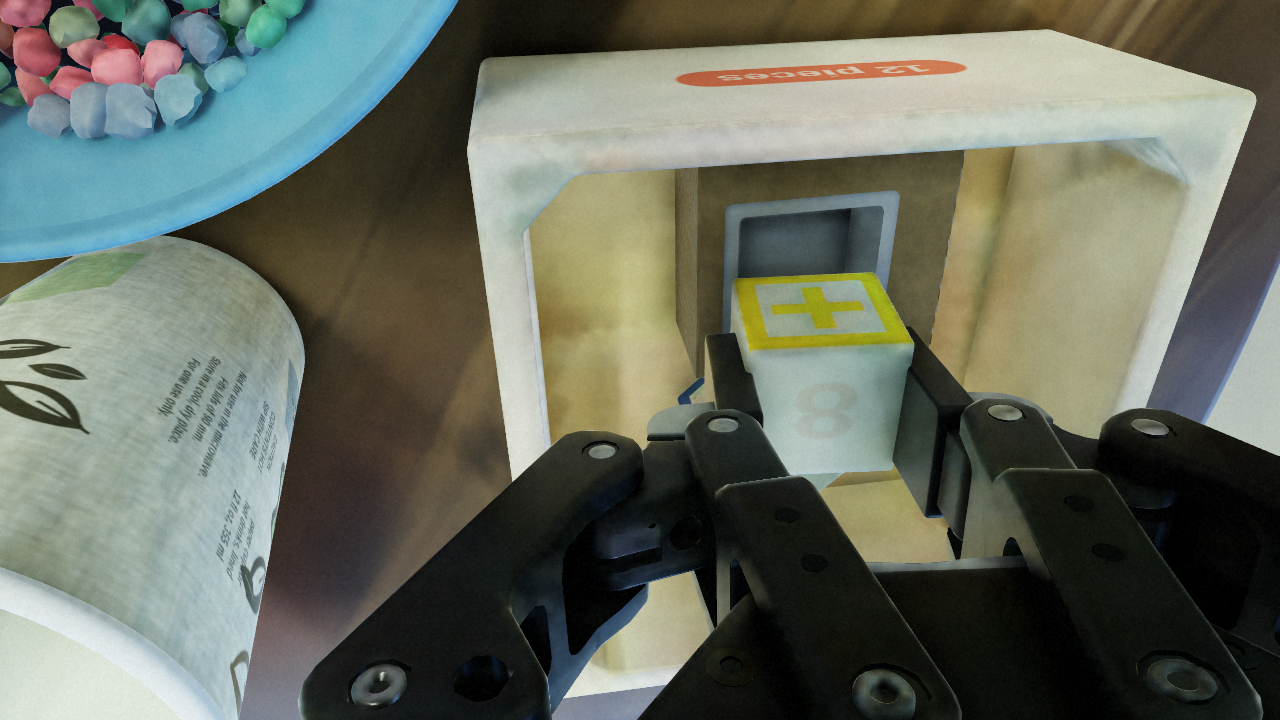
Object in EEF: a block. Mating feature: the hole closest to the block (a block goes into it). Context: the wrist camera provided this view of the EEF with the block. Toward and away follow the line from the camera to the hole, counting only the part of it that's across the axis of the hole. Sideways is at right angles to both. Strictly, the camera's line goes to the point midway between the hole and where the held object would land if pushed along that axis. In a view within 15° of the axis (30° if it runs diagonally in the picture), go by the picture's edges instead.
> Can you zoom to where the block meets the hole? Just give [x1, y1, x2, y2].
[590, 110, 980, 500]
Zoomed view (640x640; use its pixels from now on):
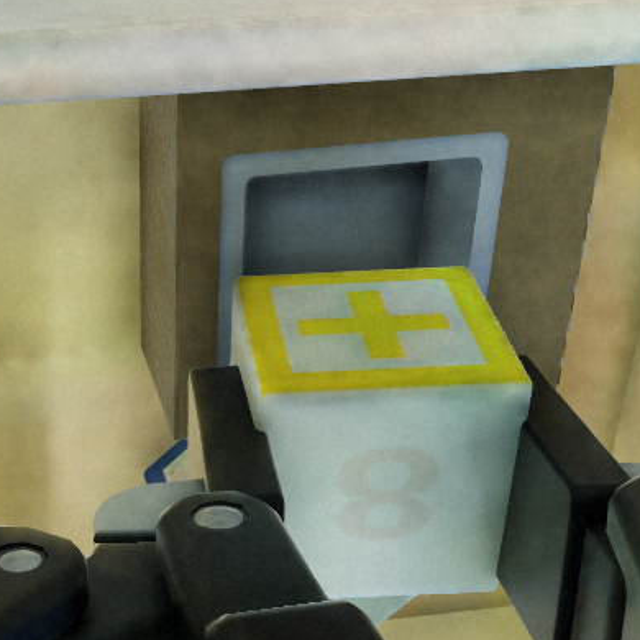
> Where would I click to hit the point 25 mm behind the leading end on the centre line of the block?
(380, 482)
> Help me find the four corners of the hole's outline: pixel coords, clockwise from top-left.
(245, 175), (484, 156), (455, 369), (237, 390)
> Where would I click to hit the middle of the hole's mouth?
(356, 277)
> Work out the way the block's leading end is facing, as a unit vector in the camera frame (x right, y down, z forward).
[-0.01, -0.54, 0.84]
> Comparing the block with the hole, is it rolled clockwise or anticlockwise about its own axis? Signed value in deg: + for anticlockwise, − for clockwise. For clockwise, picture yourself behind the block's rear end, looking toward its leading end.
0
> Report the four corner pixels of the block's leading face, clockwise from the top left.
(231, 271), (469, 262), (443, 459), (226, 467)
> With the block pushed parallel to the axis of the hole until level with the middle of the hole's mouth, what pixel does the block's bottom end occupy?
(330, 350)
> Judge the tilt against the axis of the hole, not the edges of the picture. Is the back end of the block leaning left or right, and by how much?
Left, 7°
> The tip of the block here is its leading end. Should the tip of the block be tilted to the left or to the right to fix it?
The tip should be tilted to the left.
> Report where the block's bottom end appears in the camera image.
(342, 369)
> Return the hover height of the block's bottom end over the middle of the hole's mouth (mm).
5 mm
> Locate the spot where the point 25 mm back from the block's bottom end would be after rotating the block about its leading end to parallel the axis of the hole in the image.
(407, 477)
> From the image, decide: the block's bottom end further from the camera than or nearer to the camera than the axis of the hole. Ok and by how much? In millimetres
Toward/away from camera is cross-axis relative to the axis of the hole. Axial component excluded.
further, 7 mm
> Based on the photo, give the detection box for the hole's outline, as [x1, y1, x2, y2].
[237, 156, 484, 390]
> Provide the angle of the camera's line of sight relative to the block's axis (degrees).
33°
